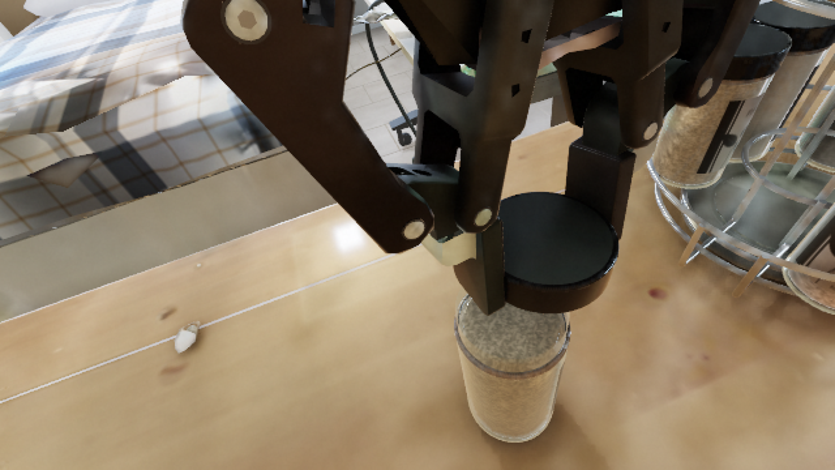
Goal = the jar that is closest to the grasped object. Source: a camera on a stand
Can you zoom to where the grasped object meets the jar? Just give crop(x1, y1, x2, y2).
crop(380, 150, 670, 440)
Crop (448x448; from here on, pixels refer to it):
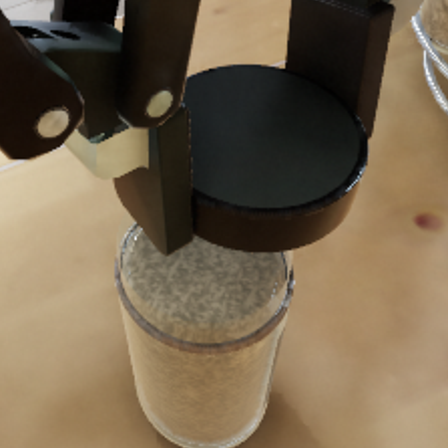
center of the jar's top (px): (201, 241)
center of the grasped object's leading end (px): (247, 168)
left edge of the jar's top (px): (116, 232)
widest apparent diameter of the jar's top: 177 px
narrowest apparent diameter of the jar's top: 148 px
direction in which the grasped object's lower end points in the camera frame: [0.12, 0.70, 0.71]
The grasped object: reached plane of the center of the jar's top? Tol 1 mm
no
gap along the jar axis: 14.0 mm
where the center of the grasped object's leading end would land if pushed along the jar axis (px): (243, 205)
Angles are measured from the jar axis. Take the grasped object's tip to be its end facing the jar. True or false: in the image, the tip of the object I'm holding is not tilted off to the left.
False
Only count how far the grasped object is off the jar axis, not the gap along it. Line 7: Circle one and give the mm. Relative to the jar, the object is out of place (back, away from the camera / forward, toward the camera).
Back, away from the camera, 11.5 mm
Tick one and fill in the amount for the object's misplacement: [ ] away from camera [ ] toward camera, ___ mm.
Away from camera, 11.5 mm
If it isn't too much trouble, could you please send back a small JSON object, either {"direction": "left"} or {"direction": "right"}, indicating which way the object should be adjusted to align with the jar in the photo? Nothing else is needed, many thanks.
{"direction": "left"}
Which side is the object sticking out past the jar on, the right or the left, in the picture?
right
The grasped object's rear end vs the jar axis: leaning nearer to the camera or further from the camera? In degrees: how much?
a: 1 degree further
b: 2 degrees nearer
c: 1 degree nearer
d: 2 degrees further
d
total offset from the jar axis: 14.8 mm
